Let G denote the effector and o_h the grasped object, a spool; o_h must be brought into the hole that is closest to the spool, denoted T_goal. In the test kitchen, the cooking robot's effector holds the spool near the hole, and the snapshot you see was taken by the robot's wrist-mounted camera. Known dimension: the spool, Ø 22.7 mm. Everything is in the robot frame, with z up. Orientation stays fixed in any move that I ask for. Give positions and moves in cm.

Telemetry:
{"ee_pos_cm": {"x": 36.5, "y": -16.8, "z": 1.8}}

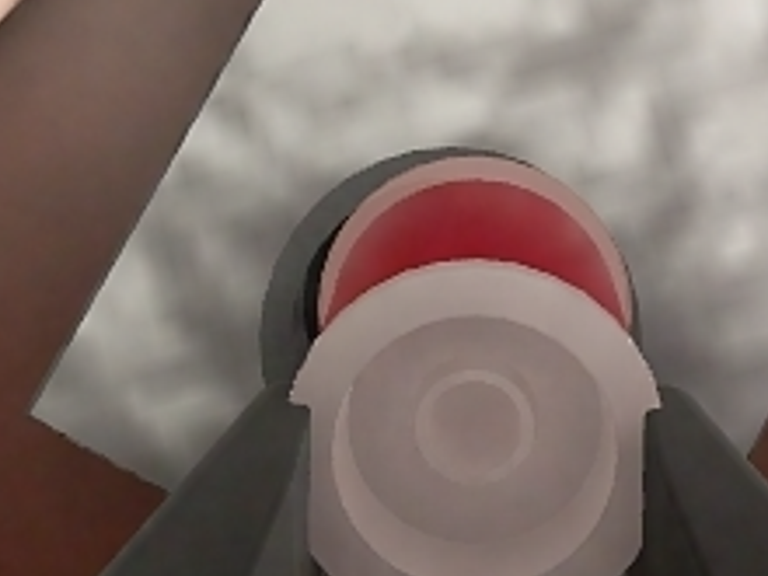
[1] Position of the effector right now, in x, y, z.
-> {"x": 36.5, "y": -16.8, "z": 1.8}
